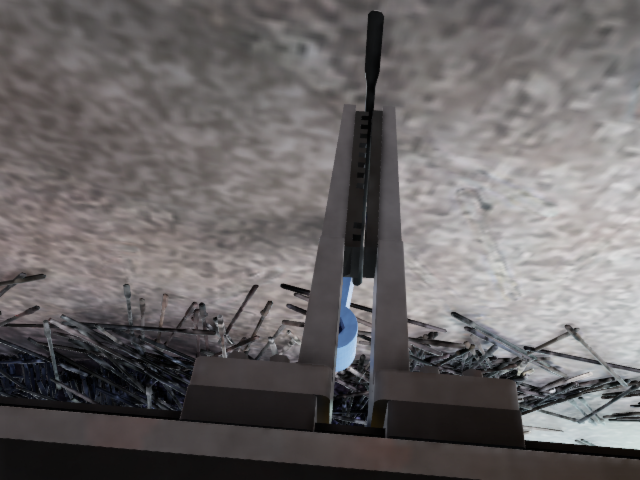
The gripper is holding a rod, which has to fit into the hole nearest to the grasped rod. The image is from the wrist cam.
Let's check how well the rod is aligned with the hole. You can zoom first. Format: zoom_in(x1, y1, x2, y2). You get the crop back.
zoom_in(310, 250, 420, 360)
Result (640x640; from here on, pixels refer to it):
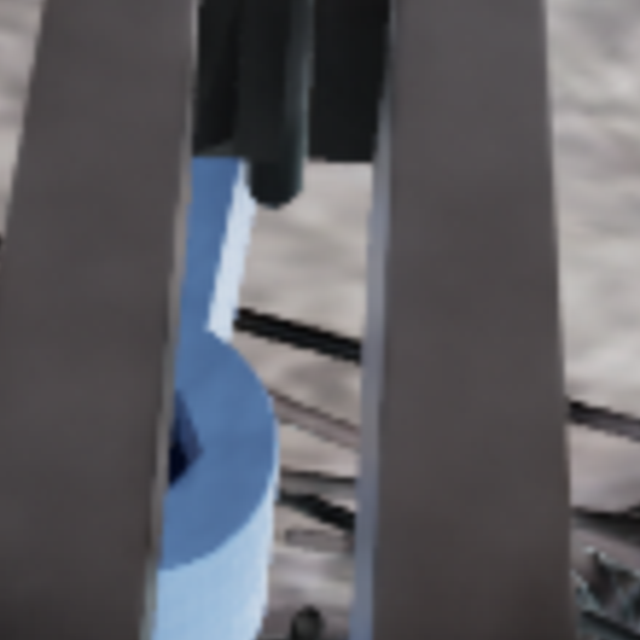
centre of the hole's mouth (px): [136, 439]
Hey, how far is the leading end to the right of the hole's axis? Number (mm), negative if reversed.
8.8
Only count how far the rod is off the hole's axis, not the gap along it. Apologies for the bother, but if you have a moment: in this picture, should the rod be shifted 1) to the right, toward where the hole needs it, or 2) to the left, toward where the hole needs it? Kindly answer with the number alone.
2
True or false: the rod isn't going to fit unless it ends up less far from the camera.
True
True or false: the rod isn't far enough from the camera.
False
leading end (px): [271, 199]
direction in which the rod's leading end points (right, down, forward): [0.00, 0.65, 0.76]
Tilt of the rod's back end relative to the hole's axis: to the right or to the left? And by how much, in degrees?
Unclear from this view: probably between 35.0 degrees left and 30.0 degrees right. I'd look again from closer, or from another side.
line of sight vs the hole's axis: 20.6 degrees
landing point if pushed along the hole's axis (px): [262, 323]
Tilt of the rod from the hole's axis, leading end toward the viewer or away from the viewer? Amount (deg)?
Unclear from this view: probably between 66.0 degrees toward and 1.0 degrees toward. A closer look or another angle would help.
